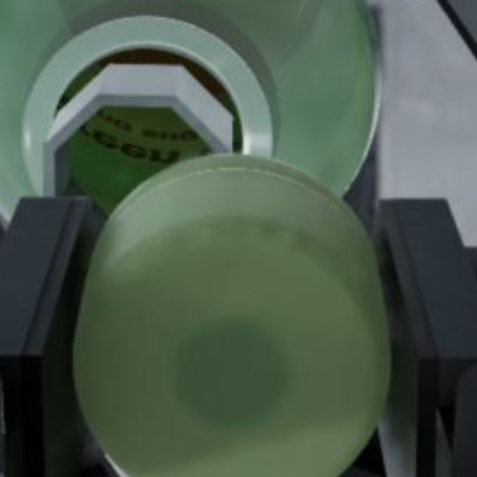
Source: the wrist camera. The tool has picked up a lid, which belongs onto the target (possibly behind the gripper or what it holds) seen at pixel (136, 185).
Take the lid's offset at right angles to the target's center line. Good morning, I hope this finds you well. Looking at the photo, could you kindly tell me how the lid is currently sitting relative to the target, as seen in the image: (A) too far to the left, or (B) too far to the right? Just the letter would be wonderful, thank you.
B
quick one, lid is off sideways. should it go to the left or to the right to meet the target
to the left
